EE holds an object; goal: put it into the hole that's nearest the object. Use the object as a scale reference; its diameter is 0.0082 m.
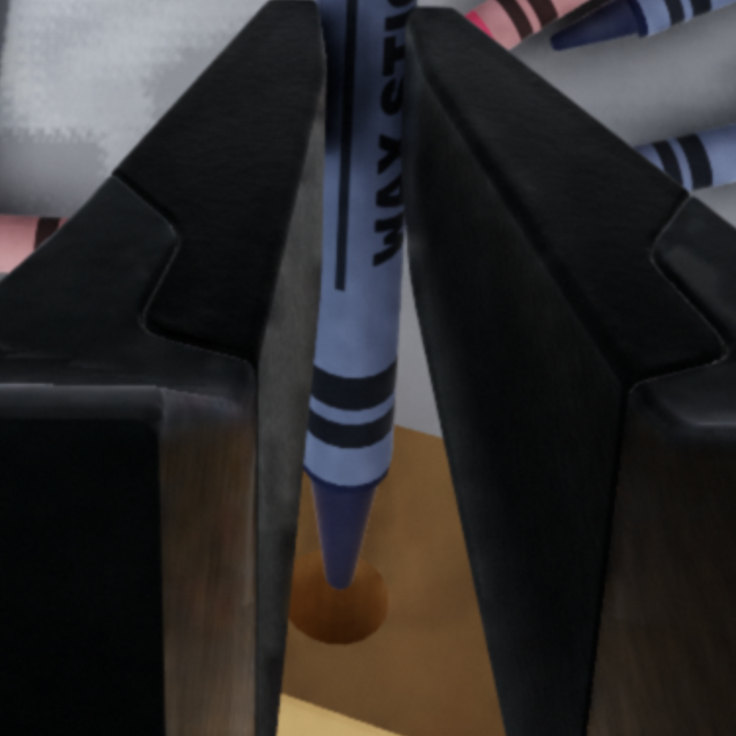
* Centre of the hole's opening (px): [334, 595]
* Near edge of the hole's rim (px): [332, 644]
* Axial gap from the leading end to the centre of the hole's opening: 4.3 mm
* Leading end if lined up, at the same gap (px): [336, 558]
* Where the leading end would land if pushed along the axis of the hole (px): [337, 618]
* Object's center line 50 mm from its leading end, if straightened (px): [362, 88]
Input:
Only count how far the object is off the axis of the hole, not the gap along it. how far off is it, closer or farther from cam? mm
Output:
closer, 2.4 mm
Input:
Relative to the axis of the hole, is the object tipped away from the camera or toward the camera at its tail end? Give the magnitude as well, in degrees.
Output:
0 degrees
